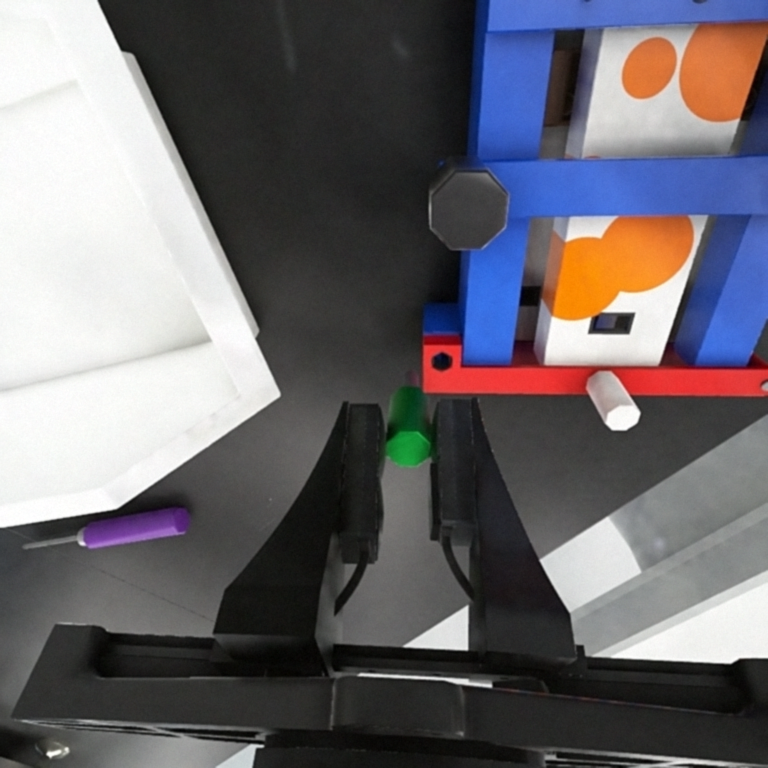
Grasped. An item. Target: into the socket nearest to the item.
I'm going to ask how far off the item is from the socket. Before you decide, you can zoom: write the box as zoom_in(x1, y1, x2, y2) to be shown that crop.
zoom_in(370, 330, 480, 440)
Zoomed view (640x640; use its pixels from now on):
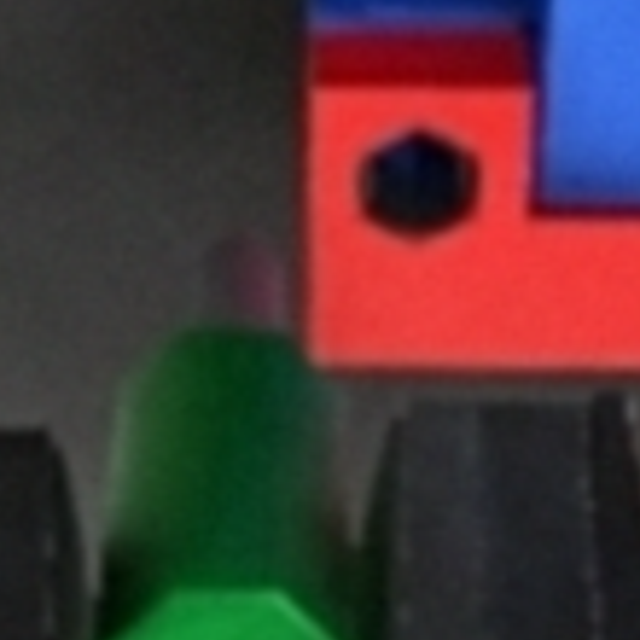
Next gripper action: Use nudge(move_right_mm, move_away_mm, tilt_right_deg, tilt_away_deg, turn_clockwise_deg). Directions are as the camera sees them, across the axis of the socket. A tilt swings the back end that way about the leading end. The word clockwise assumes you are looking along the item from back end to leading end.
nudge(12.9, 1.9, -1, 4, 0)
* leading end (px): (239, 246)
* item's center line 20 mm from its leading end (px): (233, 388)
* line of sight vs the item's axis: 27°
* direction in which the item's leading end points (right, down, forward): [0.07, -0.48, 0.88]
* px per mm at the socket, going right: 13.6
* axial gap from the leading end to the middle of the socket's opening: 11.9 mm
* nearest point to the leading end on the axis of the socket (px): (423, 267)
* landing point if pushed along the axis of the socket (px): (243, 164)
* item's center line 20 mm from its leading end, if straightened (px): (231, 405)
